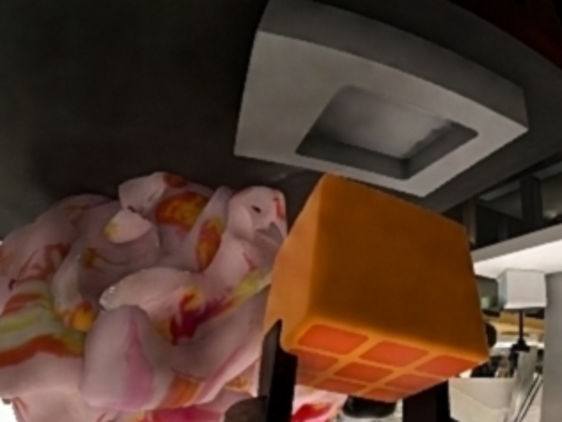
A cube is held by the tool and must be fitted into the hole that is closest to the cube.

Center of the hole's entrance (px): [380, 140]
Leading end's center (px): [364, 239]
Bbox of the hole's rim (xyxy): [294, 79, 480, 183]
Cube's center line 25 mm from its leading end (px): [360, 291]
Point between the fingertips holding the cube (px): [358, 336]
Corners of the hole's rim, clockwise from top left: [332, 79], [480, 132], [411, 183], [294, 154]
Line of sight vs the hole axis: 56.6 deg
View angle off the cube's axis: 48.7 deg
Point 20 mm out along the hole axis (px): [377, 181]
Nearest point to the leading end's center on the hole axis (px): [374, 235]
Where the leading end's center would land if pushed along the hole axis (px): [371, 147]
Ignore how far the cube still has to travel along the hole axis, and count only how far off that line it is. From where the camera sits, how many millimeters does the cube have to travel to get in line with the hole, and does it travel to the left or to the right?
3.8 mm, to the right
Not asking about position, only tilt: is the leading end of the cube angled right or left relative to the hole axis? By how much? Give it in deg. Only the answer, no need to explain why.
0.4 deg left
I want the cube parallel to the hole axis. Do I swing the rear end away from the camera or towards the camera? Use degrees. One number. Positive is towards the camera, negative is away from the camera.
-23.3
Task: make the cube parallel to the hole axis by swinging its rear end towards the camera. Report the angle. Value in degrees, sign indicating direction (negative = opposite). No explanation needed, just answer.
-23.3
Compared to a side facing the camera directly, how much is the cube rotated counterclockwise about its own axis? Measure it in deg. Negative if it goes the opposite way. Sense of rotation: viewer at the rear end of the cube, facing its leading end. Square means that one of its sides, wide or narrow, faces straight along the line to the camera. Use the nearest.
-21.2
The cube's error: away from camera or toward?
Away from the camera.
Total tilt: 23.3 deg
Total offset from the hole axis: 6.7 mm
